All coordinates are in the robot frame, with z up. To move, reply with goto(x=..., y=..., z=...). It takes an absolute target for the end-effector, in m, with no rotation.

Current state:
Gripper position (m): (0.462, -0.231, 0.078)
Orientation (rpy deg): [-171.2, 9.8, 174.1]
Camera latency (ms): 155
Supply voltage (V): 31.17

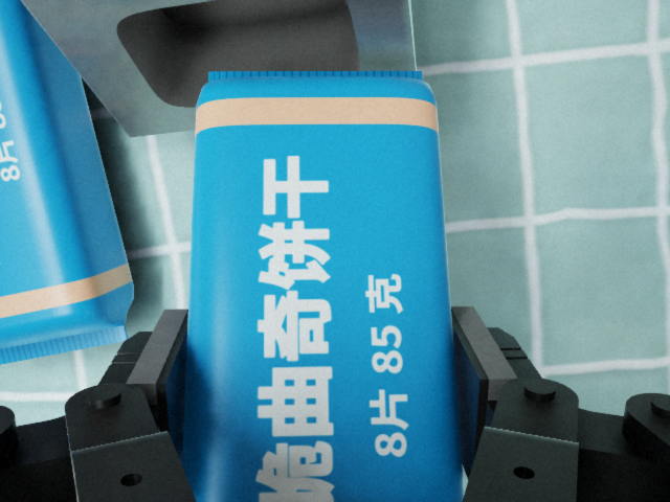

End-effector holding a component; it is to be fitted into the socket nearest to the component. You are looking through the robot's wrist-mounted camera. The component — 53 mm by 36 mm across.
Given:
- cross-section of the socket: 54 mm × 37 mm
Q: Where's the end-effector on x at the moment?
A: 0.462 m
